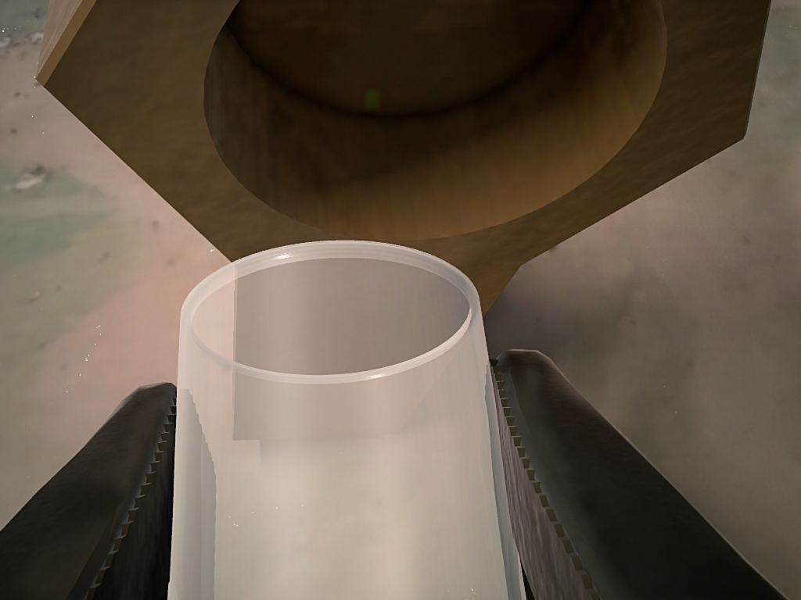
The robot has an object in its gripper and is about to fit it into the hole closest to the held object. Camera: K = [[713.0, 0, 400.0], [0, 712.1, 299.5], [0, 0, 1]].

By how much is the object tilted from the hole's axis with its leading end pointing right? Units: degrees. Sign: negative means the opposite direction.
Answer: +1
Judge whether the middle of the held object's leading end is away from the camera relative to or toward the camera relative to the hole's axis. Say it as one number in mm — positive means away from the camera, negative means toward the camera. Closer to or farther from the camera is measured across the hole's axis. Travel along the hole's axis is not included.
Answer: +17.8
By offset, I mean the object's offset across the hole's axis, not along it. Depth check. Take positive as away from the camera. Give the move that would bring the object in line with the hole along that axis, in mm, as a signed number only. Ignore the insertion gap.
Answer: -17.8
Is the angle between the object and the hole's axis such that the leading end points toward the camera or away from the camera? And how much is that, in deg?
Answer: 0°
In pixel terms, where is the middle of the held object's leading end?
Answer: (333,320)
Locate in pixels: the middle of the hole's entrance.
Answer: (436,116)
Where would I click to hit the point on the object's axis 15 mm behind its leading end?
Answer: (343,492)
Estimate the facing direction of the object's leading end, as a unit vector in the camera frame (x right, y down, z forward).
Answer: [-0.09, -0.87, 0.48]
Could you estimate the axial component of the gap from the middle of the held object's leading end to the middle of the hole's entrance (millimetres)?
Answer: 5.9
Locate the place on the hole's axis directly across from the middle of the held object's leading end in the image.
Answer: (448,183)
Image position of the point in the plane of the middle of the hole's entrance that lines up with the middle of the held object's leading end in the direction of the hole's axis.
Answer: (329,263)
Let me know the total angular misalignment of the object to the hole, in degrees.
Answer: 1
